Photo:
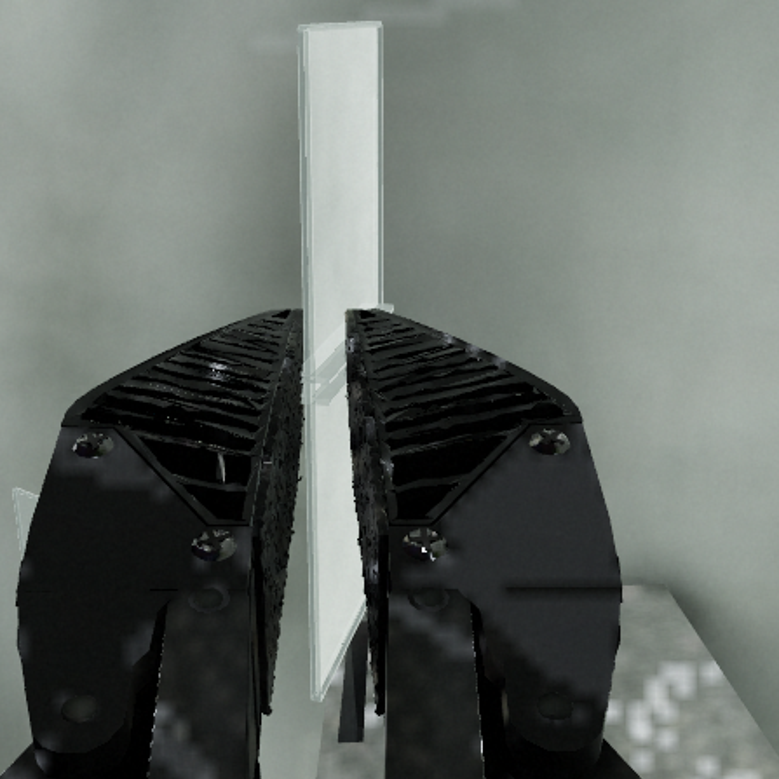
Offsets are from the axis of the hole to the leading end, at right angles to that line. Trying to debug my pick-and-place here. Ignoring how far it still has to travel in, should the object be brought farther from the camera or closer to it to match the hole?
Closer

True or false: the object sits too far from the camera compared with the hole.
True

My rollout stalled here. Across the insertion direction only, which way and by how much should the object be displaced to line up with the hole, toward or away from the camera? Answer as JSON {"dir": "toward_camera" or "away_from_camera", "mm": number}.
{"dir": "toward_camera", "mm": 5}

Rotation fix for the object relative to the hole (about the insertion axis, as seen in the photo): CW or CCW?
CCW

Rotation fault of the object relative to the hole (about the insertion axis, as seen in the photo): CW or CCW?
CW

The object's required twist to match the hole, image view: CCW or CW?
CCW

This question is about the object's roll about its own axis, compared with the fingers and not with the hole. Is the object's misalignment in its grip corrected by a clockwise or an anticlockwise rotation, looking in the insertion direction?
Anticlockwise

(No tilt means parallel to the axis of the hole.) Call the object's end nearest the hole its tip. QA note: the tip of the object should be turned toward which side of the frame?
Right

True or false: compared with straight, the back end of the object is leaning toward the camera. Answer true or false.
true
